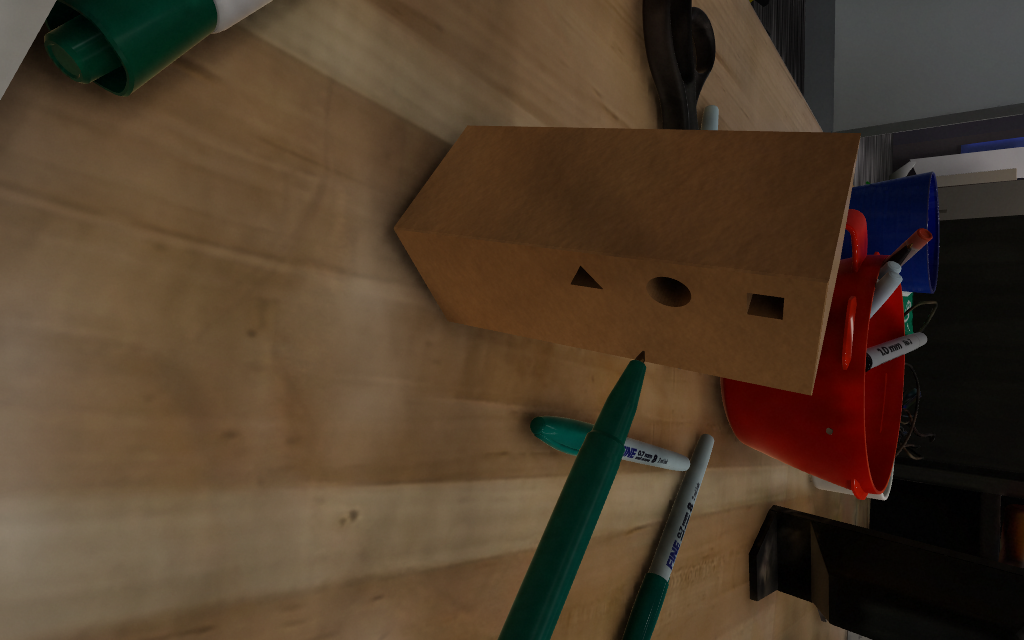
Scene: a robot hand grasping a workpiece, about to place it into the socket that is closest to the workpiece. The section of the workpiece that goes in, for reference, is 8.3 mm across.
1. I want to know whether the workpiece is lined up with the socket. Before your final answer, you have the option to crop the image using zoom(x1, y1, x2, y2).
zoom(480, 230, 780, 530)
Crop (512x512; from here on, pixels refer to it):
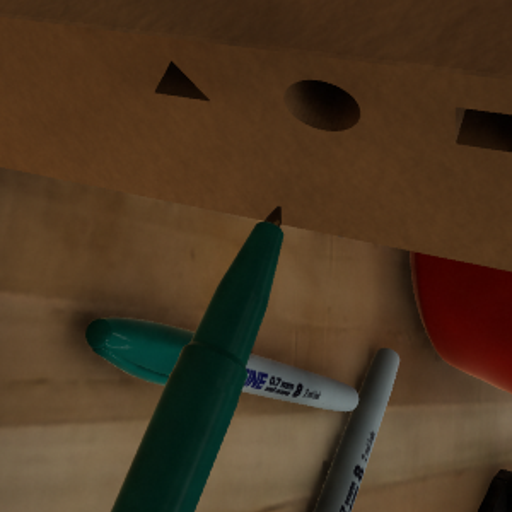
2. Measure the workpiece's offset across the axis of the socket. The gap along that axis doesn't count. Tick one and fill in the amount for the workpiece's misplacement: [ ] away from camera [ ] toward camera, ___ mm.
Away from camera, 2 mm
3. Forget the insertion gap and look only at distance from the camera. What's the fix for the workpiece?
Move it toward the camera.
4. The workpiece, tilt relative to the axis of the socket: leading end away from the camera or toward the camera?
Toward
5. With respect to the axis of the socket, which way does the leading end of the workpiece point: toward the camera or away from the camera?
Toward
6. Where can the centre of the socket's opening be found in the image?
(321, 106)
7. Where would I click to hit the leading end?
(279, 207)
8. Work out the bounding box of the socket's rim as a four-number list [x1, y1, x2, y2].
[283, 79, 360, 131]
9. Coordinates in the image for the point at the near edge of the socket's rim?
(330, 83)
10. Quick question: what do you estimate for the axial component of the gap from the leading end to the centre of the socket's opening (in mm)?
15 mm
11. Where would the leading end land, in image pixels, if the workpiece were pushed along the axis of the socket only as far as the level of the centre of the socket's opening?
(315, 114)
